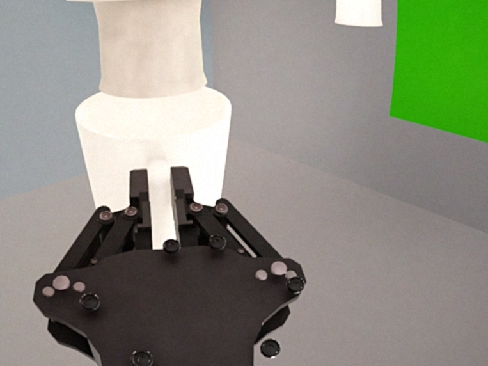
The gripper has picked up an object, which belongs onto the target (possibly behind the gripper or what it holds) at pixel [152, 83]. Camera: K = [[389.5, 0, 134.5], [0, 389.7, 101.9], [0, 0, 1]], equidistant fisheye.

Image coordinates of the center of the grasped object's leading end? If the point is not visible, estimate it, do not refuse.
(152, 105)
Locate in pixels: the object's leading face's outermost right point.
(229, 101)
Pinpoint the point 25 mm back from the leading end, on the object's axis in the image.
(154, 143)
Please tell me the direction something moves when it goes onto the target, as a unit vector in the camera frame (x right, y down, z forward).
[-0.07, -0.96, -0.29]
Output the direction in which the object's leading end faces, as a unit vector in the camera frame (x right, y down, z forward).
[-0.07, -0.93, -0.35]
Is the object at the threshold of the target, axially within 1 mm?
No
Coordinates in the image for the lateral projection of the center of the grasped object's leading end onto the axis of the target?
(154, 105)
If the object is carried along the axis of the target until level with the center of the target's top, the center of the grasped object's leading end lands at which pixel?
(151, 82)
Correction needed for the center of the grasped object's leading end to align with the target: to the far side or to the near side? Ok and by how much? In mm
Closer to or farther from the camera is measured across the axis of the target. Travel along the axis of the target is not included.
Hard to tell from this view: somewhere between 4.0 mm to the near side and 7.0 mm to the far side. A closer look or another angle would help.
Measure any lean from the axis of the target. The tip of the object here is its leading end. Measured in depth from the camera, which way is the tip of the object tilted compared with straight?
Toward the camera
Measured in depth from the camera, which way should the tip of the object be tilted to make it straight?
Away from the camera
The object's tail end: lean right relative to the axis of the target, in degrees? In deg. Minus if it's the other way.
0
